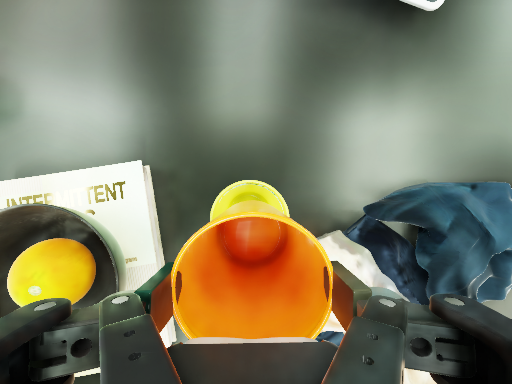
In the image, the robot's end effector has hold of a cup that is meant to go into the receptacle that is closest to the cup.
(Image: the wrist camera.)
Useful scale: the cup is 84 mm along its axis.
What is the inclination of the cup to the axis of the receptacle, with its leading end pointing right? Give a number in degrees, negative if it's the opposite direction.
1

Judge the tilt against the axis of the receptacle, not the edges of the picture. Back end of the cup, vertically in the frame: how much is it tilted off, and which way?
10°, down

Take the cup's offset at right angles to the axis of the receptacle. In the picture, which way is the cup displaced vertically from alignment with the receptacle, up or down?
Down

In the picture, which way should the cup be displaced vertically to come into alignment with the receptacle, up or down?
Up

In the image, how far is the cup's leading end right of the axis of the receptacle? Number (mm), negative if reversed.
1.2
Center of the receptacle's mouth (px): (249, 219)
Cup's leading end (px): (251, 233)
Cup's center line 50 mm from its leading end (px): (252, 261)
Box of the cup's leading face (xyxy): [219, 202, 283, 263]
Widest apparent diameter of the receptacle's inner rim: 76 px
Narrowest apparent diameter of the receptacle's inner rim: 75 px
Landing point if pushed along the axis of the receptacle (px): (251, 227)
